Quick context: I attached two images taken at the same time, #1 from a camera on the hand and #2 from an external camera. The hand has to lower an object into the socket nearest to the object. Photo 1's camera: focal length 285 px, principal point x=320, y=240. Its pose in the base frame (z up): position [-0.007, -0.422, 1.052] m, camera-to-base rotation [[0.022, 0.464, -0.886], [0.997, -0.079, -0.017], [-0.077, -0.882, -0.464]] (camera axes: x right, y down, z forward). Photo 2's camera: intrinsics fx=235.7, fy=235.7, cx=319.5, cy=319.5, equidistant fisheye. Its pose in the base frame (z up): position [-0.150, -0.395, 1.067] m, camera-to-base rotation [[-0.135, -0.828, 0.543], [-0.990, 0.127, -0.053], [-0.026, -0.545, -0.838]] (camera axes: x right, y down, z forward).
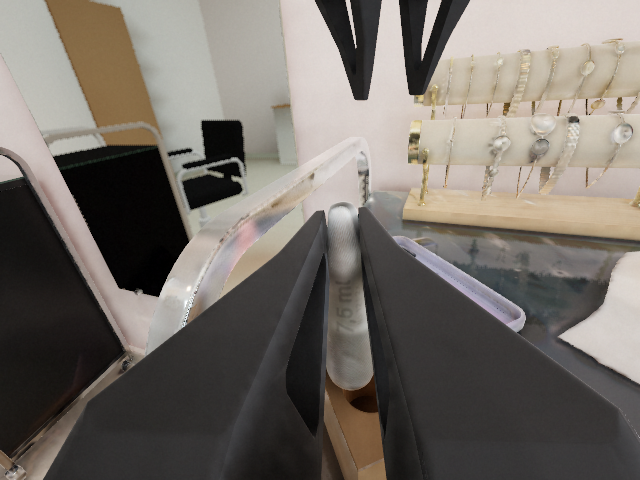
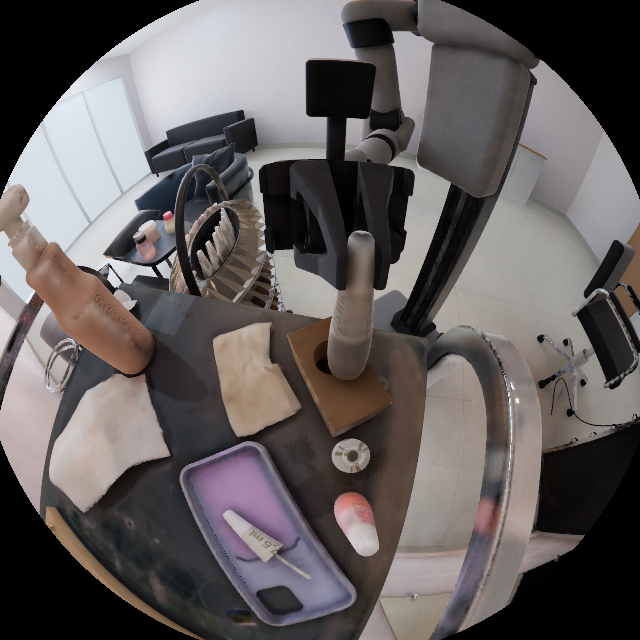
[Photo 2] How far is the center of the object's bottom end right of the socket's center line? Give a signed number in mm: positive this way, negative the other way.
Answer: 9.1
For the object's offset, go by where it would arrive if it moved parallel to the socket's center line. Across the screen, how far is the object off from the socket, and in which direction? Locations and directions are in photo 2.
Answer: 9.1 mm to the right
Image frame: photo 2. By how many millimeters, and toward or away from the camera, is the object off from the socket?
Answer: 5.6 mm toward the camera.
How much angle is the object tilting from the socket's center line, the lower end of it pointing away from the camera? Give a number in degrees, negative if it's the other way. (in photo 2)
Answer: -7
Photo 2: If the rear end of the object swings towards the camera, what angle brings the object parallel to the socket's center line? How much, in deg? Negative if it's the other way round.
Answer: 7
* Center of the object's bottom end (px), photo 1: x=350, y=370
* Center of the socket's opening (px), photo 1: x=368, y=386
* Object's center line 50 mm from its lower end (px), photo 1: x=346, y=295
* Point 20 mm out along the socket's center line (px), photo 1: x=368, y=355
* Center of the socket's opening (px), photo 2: x=332, y=356
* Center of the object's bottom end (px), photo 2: x=346, y=365
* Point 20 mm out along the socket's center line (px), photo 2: x=333, y=341
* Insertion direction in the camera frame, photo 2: [0.03, 0.55, 0.84]
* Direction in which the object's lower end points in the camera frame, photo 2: [0.02, 0.64, 0.77]
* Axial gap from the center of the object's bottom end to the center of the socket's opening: 1.3 mm
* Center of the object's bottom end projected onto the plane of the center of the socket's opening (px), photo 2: x=346, y=366
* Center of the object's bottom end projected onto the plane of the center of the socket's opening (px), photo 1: x=350, y=372
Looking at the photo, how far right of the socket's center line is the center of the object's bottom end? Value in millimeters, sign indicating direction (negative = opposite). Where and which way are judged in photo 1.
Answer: -8.1
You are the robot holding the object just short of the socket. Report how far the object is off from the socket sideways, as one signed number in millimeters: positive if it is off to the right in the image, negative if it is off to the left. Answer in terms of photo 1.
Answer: -8.1 mm
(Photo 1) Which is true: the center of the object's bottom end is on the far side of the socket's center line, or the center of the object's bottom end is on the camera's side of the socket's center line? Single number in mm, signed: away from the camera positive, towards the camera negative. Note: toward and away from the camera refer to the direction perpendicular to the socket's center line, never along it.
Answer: 7.0
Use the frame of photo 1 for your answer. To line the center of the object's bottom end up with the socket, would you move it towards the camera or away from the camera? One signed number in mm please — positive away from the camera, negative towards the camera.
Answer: -7.0
